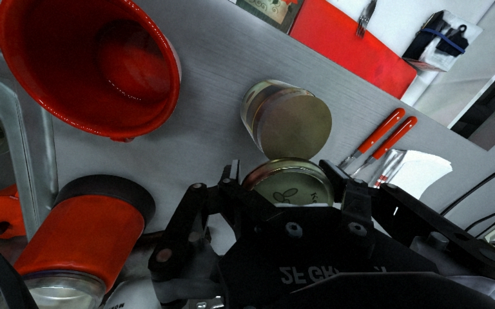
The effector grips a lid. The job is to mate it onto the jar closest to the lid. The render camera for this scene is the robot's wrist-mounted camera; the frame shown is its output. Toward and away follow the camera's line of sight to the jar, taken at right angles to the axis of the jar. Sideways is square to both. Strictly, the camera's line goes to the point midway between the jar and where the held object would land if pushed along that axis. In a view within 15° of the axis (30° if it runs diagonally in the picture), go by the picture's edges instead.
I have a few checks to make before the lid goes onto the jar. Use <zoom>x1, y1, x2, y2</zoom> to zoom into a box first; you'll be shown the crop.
<zoom>150, 20, 370, 240</zoom>
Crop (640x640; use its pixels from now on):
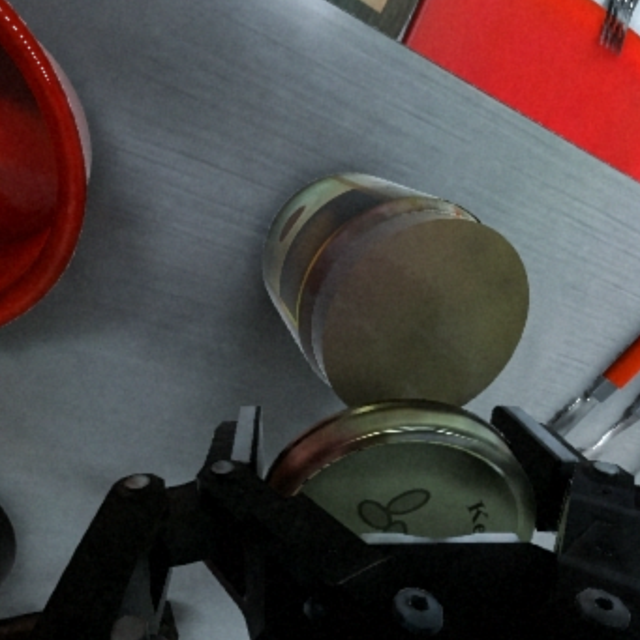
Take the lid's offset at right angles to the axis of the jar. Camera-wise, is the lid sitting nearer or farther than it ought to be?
farther
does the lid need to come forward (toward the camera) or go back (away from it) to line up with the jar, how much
forward, 18.8 mm
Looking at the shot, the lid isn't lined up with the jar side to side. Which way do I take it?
Right
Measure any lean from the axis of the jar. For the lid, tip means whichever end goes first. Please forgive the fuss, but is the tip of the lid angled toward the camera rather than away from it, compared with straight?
No
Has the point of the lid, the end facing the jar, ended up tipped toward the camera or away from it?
Away from it
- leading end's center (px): (389, 511)
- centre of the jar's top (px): (428, 332)
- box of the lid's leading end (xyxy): [257, 397, 523, 600]
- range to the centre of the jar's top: 15.9 cm
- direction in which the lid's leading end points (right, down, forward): [-0.02, -0.48, 0.87]
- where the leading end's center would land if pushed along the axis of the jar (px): (352, 448)
